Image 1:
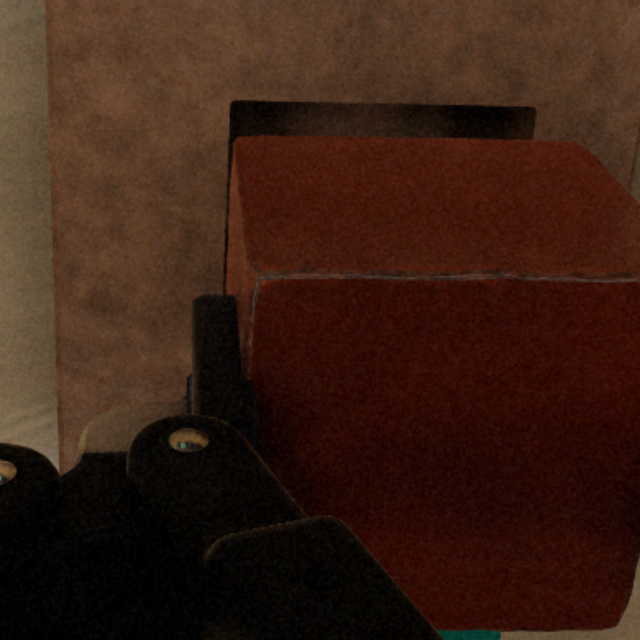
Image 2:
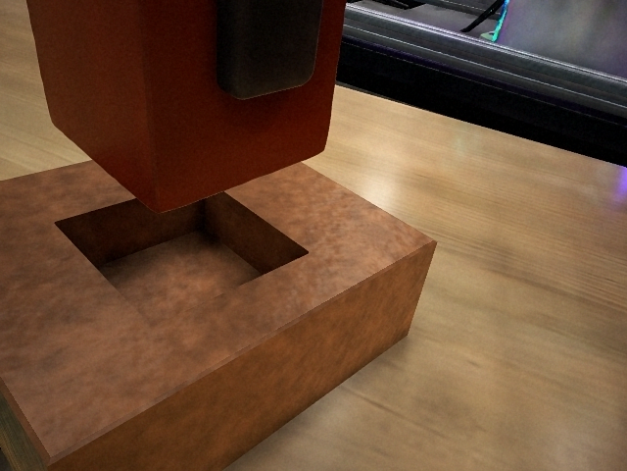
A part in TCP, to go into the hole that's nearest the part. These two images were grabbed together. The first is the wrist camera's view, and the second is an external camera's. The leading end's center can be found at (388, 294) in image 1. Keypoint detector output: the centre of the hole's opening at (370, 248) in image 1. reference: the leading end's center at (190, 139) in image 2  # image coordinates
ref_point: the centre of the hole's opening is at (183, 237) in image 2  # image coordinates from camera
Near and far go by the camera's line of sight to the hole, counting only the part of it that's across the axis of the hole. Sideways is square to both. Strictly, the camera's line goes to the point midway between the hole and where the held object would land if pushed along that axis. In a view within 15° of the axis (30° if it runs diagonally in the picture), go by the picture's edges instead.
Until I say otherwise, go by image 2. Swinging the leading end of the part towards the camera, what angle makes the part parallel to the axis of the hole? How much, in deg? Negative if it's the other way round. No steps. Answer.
3
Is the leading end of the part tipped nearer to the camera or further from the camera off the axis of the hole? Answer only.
Further
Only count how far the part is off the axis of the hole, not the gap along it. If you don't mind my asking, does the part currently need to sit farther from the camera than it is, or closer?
closer
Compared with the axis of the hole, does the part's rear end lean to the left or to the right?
Left
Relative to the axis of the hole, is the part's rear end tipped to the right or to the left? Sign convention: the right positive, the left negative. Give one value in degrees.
-2
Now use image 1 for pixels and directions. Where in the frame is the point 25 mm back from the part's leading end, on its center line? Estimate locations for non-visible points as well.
(417, 370)
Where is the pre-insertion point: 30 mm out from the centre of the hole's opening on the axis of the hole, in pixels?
(394, 310)
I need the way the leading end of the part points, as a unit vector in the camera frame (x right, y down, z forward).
[-0.01, -0.49, 0.87]
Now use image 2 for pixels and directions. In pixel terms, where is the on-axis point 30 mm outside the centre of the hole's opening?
(184, 140)
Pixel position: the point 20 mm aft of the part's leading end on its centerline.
(187, 62)
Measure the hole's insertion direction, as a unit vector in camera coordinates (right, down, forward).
[-0.14, 0.82, 0.55]
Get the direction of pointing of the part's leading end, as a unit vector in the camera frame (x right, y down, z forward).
[-0.11, 0.79, 0.60]
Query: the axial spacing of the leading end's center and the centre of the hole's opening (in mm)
29
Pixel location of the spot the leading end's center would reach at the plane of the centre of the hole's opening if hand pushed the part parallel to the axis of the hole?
(189, 233)
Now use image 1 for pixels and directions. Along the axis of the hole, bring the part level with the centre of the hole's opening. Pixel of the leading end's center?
(365, 234)
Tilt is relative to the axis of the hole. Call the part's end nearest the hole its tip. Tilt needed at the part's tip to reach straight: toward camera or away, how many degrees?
Away, 4°
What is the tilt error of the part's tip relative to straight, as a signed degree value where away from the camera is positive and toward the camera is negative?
-4°
